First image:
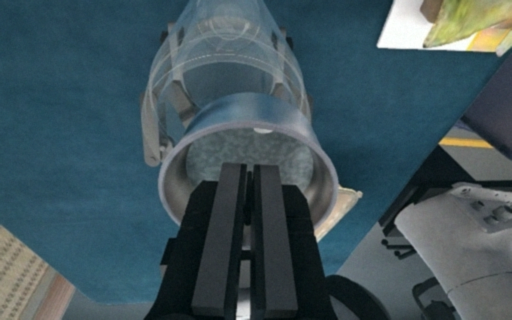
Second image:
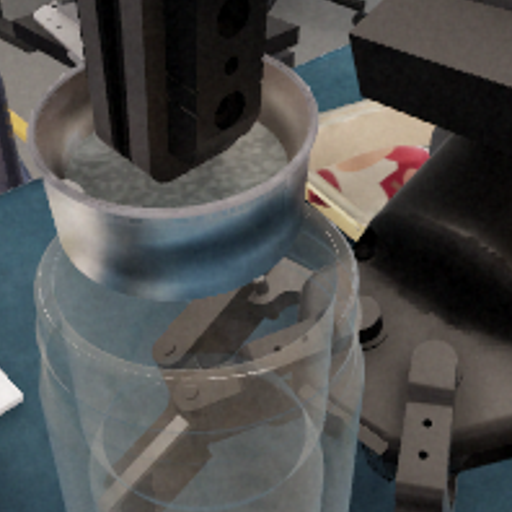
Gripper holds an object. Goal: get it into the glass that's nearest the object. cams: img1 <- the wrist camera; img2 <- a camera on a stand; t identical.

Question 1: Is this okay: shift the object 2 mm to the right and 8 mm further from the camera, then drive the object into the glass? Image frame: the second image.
Not yet. That move goes the wrong way. Swing the object's back end 8 degrees further from the camera, pivoting on its leading end. Move the object 2 mm to the right and 8 mm nearer to the camera. Then push it straight in.
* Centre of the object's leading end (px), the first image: (250, 155)
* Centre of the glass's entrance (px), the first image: (229, 135)
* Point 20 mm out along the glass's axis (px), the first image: (229, 174)
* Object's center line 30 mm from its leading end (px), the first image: (247, 224)
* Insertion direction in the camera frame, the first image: [-0.08, -0.68, 0.73]
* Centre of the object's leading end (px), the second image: (179, 207)
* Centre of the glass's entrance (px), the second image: (194, 263)
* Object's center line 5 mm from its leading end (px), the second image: (177, 187)
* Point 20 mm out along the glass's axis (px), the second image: (189, 174)
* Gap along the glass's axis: 8 mm
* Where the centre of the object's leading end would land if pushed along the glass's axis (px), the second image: (181, 239)
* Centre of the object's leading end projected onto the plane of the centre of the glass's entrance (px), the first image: (249, 142)
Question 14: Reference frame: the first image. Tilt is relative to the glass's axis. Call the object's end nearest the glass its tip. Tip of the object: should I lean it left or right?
Left.
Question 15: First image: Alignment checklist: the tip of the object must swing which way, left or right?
left
